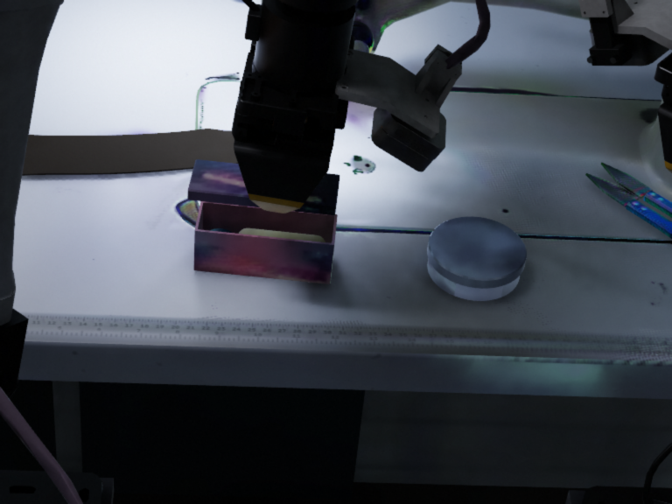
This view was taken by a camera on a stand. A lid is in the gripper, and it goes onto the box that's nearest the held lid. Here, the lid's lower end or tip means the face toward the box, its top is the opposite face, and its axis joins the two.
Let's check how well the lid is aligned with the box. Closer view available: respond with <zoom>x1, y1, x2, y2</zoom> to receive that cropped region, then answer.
<zoom>80, 100, 360, 380</zoom>
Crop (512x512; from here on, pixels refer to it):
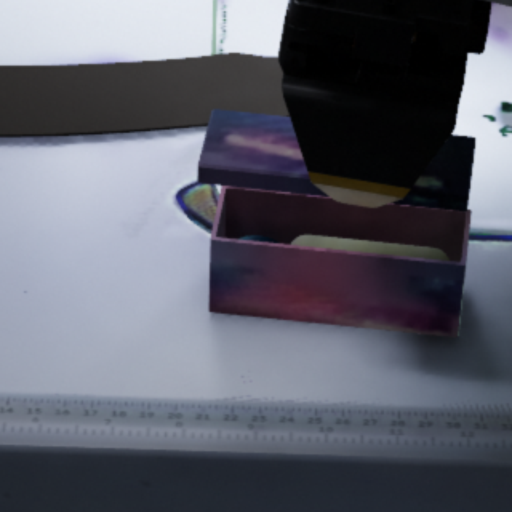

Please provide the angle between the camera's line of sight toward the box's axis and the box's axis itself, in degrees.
51°

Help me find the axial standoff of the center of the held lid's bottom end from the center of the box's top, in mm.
26.9 mm

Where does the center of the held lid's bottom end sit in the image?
[337, 167]

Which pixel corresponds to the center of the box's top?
[341, 224]

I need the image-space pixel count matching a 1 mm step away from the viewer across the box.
1.7

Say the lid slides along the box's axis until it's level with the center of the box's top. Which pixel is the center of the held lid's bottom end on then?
[334, 225]

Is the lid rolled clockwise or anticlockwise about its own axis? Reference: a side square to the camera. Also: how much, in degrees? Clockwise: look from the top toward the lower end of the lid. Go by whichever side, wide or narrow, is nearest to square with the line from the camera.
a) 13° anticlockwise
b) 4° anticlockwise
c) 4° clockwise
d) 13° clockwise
c

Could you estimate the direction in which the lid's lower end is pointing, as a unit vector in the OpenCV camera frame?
[-0.08, 0.79, 0.61]

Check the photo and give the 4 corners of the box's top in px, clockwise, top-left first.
[222, 185], [469, 210], [463, 265], [210, 239]

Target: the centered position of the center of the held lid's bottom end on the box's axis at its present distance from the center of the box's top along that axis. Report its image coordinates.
[345, 167]

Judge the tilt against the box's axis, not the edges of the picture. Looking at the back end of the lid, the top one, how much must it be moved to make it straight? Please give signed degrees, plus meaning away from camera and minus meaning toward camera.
-2°

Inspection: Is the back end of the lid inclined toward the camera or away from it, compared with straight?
The back end is inclined 2° away from the camera.

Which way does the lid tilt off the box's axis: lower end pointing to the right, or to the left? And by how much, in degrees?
0°

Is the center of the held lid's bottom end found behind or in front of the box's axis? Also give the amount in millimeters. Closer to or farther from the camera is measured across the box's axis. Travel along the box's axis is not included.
in front, 0.5 mm
